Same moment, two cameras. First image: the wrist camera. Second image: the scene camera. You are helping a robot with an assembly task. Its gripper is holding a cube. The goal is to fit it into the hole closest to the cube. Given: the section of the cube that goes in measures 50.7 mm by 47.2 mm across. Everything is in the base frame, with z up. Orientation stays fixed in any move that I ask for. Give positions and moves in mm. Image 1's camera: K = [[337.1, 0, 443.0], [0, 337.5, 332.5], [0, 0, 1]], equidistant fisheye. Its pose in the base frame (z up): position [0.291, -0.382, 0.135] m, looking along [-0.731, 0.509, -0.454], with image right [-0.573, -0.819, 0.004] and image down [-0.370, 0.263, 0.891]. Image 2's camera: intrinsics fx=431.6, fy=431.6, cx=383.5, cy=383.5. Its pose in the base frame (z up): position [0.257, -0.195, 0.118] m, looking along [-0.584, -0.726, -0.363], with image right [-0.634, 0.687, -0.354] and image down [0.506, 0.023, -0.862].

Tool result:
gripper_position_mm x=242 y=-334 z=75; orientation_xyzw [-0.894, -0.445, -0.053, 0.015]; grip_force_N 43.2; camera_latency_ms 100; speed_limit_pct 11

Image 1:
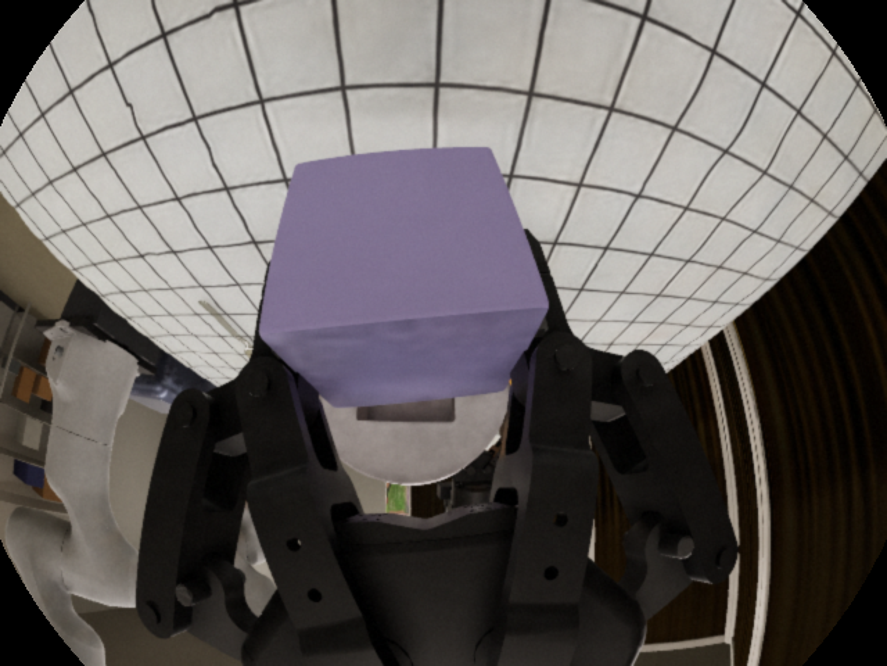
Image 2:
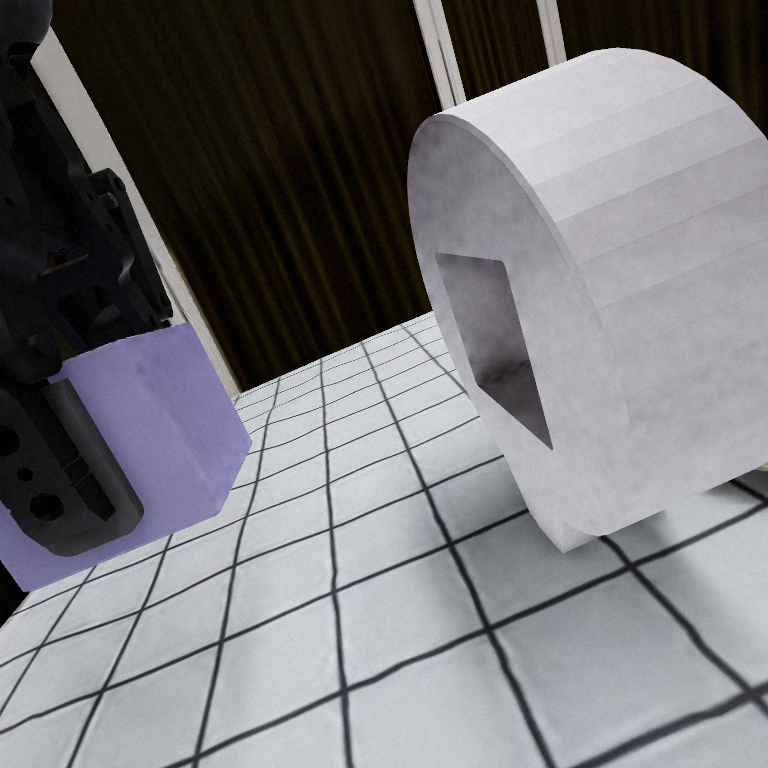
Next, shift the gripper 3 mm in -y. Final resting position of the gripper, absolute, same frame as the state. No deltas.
x=242 y=-337 z=75

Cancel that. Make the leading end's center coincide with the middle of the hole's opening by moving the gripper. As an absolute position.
x=182 y=-279 z=62
